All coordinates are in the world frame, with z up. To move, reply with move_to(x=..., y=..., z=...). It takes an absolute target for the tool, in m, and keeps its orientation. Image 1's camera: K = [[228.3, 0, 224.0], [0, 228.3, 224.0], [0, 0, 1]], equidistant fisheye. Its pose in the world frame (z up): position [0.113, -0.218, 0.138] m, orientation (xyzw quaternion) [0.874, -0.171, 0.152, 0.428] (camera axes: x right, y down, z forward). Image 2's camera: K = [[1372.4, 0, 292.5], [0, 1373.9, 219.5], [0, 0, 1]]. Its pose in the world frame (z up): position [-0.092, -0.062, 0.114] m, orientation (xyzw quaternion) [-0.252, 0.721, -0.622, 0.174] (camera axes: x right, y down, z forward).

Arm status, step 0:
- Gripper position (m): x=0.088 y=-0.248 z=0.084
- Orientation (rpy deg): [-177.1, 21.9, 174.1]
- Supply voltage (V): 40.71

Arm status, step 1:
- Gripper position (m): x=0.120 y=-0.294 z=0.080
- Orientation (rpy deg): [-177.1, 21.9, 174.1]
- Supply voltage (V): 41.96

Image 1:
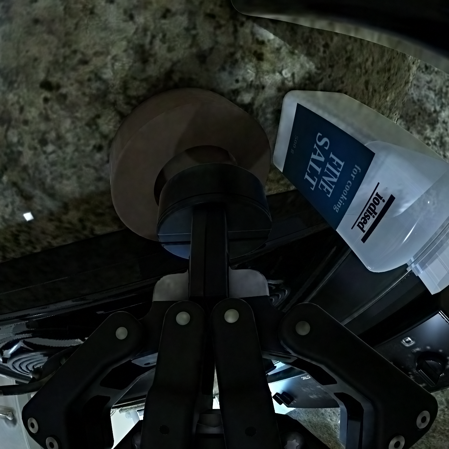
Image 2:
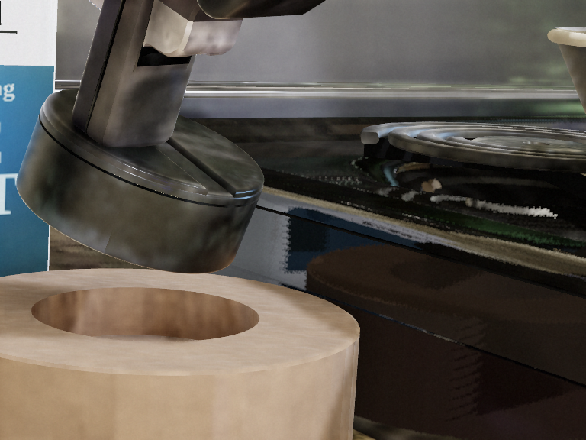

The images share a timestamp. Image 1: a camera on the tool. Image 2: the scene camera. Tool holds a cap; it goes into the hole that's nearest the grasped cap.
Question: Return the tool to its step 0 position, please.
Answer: move_to(x=0.088, y=-0.248, z=0.084)
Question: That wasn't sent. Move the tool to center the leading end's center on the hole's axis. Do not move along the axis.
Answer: move_to(x=0.119, y=-0.301, z=0.080)
